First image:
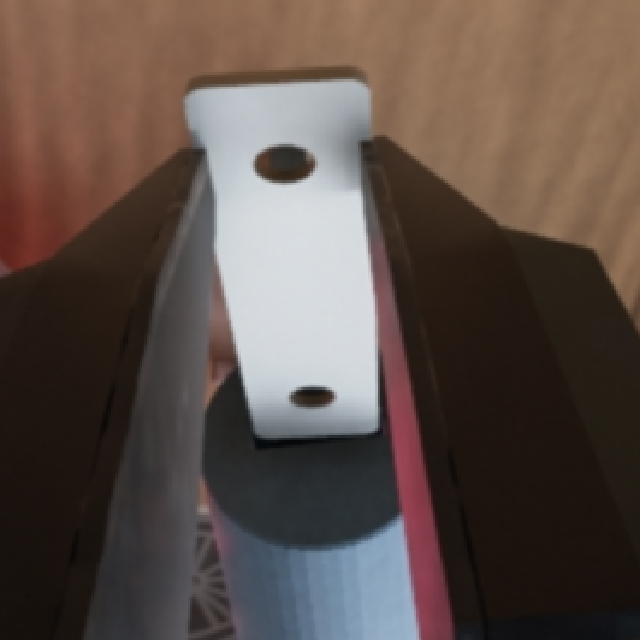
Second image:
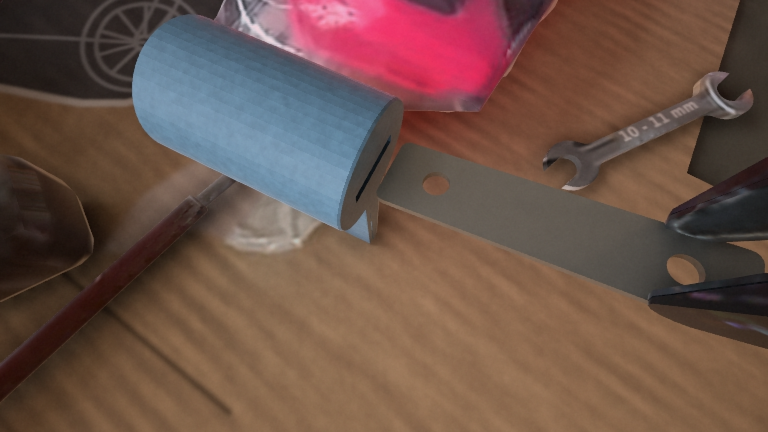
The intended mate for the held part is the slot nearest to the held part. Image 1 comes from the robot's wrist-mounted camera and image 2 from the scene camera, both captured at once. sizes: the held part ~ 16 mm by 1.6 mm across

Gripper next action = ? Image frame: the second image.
Swing the held part's rear end 4.6 degrees toward the bottom of the picture and 9.5 degrees to the far side, pivoting on its leading end. Roll it 4.0 degrees counterclockwise, as seen from its rear end. Shift the held part 1.2 mm toward the bottom of the picture and 2.4 mm to the far side. Then guide it straight in.
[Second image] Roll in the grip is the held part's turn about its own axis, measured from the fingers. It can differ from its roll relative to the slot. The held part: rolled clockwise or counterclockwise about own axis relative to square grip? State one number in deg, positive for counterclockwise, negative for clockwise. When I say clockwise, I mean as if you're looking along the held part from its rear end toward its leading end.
-1.2
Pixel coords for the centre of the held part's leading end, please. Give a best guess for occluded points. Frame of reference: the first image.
(316, 430)
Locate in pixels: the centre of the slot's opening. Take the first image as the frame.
(317, 430)
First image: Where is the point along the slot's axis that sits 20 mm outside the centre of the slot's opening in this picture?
(306, 332)
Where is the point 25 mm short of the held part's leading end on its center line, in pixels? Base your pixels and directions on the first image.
(305, 333)
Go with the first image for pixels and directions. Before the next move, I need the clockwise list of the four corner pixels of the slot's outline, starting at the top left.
(250, 426), (381, 411), (385, 434), (251, 450)
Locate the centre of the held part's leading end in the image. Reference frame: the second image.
(390, 169)
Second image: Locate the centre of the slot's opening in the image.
(373, 168)
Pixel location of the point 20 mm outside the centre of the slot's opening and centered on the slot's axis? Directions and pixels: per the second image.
(453, 204)
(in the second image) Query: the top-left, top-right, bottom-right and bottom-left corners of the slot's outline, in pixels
(391, 133), (390, 141), (356, 203), (355, 197)
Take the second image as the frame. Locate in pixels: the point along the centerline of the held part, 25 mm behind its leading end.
(501, 207)
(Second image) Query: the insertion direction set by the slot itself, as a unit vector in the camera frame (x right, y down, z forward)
[-0.90, -0.42, 0.12]
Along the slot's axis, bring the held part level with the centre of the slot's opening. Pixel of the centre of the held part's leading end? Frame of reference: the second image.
(374, 162)
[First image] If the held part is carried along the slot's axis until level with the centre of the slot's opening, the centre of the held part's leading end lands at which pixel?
(318, 448)
